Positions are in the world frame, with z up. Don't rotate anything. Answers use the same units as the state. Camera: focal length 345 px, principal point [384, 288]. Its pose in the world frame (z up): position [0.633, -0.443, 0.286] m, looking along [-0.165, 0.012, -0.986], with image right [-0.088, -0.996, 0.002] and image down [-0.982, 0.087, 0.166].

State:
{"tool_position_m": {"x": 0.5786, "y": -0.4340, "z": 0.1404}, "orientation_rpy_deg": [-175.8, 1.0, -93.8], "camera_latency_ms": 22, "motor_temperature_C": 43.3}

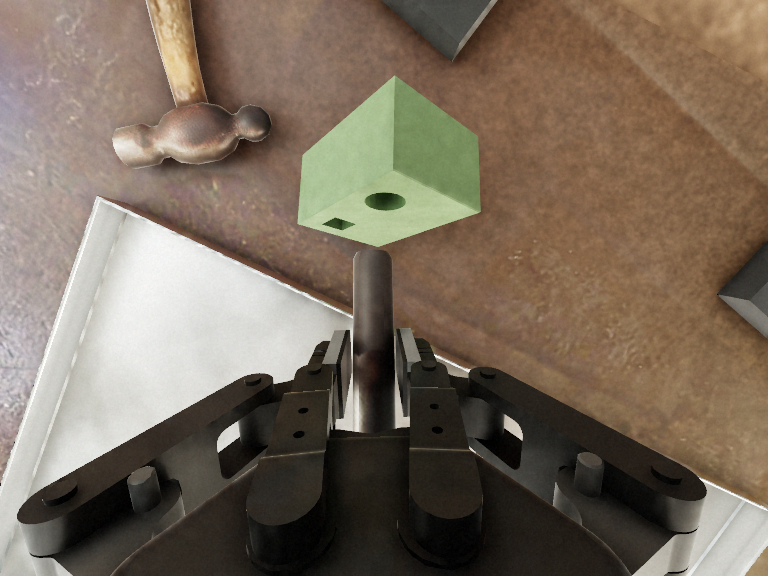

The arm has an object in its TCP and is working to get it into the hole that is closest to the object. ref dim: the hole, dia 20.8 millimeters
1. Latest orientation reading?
[-175.8, 1.0, -93.8]
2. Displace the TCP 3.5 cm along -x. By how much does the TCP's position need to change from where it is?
{"x": -0.0350, "y": 0.0000, "z": 0.0000}
